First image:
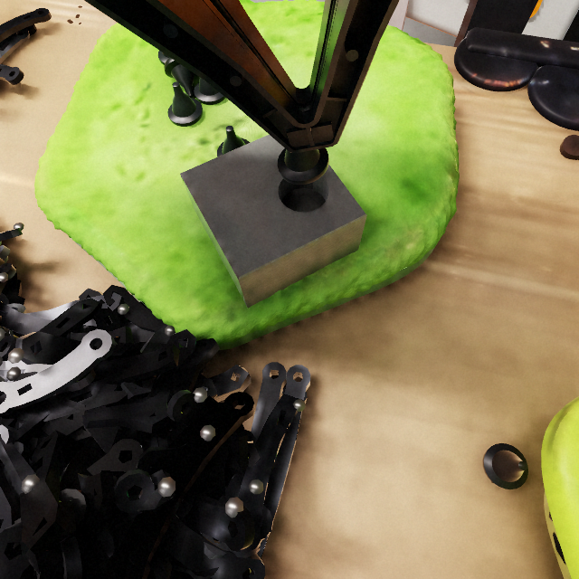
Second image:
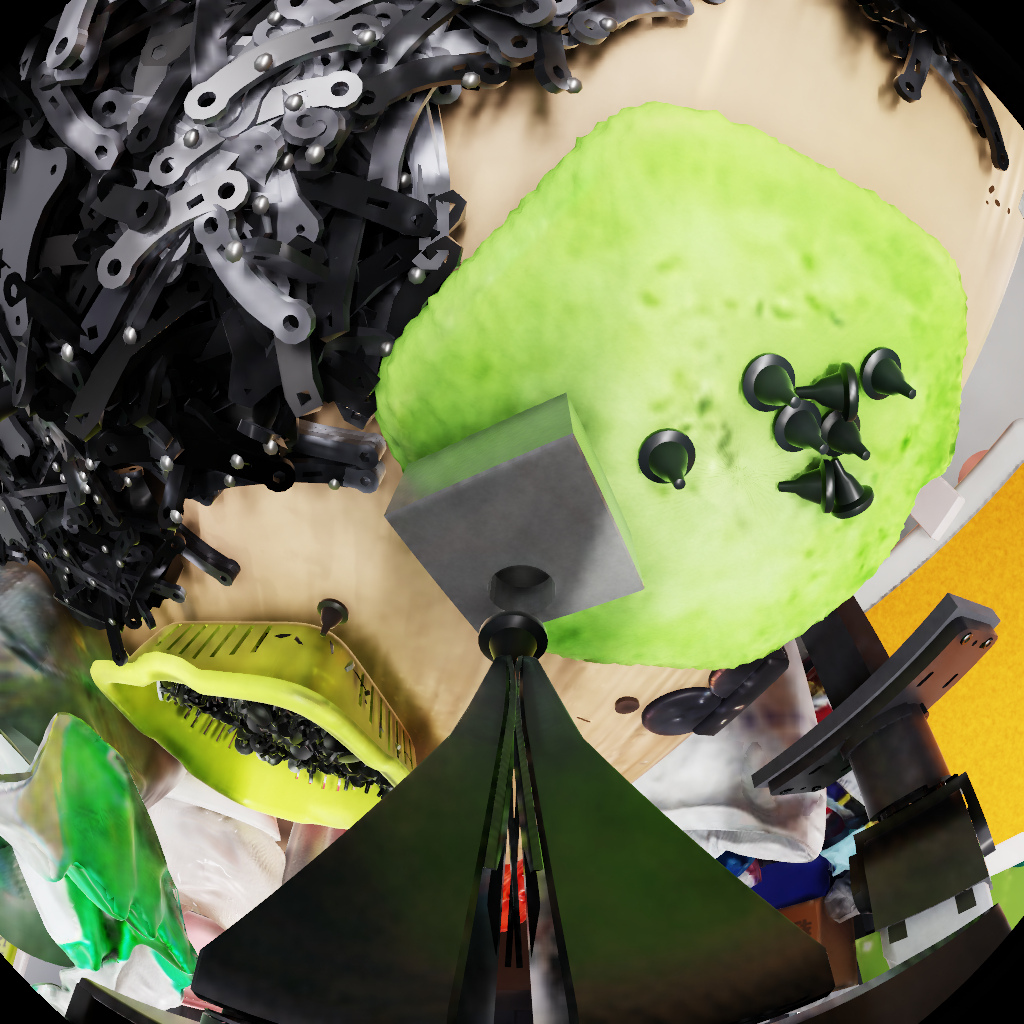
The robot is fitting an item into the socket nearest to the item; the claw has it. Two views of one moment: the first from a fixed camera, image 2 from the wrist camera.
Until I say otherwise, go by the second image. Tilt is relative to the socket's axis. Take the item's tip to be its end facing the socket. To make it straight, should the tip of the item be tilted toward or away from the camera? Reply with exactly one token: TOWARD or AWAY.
TOWARD

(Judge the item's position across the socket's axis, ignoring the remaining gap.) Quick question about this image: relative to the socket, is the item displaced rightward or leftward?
It's displaced leftward.

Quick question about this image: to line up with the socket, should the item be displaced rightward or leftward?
It should be displaced rightward.

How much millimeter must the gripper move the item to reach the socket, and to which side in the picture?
1.5 mm to the right
